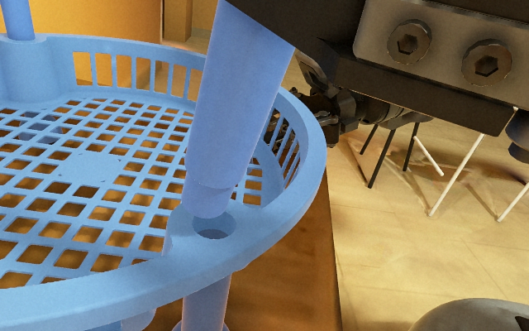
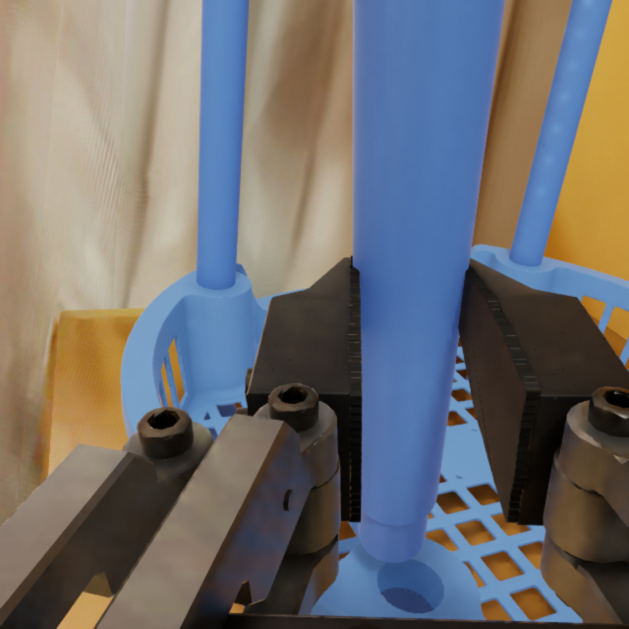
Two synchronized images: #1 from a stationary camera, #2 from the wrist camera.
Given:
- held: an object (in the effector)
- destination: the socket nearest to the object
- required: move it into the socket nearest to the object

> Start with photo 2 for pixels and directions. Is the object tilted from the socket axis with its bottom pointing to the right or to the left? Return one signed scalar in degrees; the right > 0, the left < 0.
+3.8
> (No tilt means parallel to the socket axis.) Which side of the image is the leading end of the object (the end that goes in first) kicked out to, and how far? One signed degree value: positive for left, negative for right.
-3.8°
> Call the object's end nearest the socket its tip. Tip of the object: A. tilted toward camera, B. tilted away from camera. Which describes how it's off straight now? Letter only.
B
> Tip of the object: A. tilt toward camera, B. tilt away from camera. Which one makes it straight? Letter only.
A
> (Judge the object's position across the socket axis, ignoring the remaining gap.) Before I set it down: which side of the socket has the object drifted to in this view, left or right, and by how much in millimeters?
Left, 7.8 millimeters
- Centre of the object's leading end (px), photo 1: (204,200)
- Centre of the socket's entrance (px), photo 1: (214,223)
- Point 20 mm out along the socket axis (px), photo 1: (218,185)
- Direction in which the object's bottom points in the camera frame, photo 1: [-0.31, 0.68, 0.67]
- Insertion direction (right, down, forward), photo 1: [-0.17, 0.84, 0.52]
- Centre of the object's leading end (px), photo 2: (391,534)
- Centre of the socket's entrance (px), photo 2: (410,584)
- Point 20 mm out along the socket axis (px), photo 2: (422,530)
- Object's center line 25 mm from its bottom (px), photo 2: (395,476)
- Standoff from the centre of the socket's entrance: 16.6 mm
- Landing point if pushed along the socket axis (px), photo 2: (382,578)
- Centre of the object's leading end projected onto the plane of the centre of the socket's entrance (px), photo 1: (201,232)
